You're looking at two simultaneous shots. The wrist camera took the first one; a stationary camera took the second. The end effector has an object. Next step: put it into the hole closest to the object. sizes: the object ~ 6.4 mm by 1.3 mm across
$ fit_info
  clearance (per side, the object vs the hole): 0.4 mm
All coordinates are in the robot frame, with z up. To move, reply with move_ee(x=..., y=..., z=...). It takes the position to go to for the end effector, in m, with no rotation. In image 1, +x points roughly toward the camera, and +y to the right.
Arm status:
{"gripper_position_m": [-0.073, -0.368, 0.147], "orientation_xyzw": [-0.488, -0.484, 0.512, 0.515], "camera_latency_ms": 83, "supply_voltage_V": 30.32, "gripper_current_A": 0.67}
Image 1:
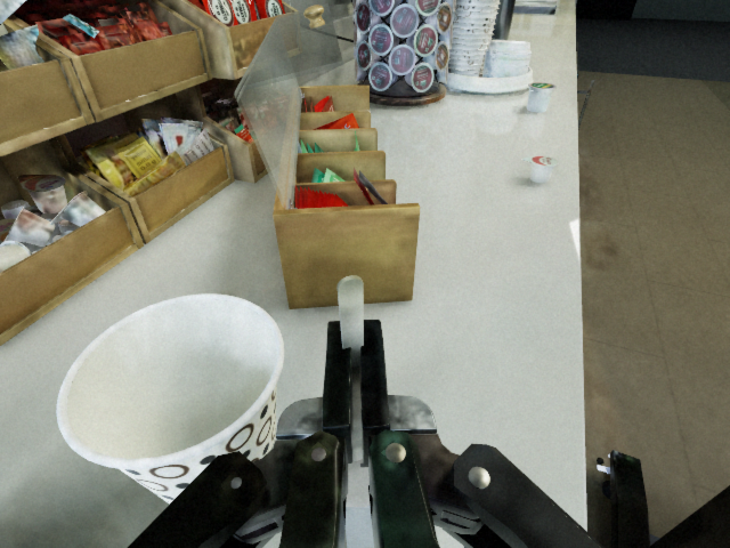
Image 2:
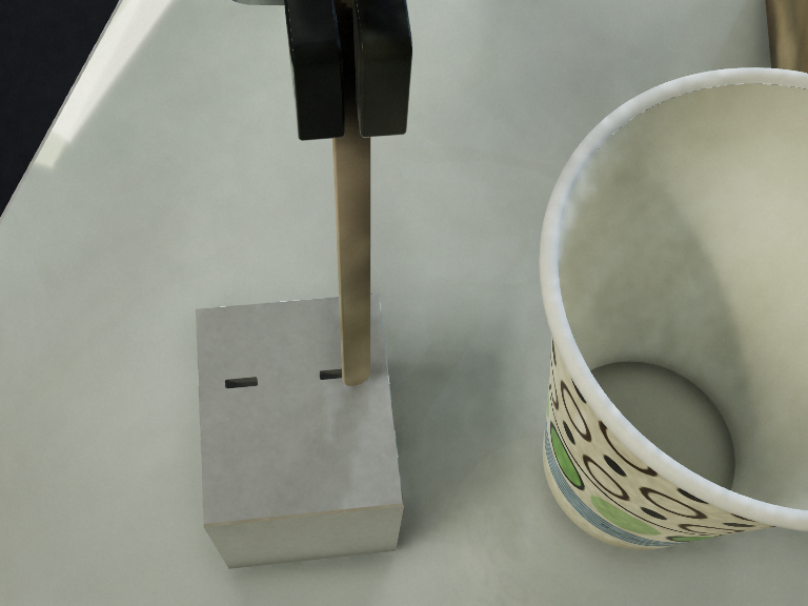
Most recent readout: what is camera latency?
83 ms

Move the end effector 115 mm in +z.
move_ee(x=-0.073, y=-0.368, z=0.262)

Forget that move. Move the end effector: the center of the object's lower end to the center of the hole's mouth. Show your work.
Now at [-0.073, -0.368, 0.147]
Move by [0.003, 0.004, -0.001]
x: -0.073 + 0.003 = -0.070
y: -0.368 + 0.004 = -0.364
z: 0.147 - 0.001 = 0.146
Answer: move_ee(x=-0.070, y=-0.364, z=0.146)
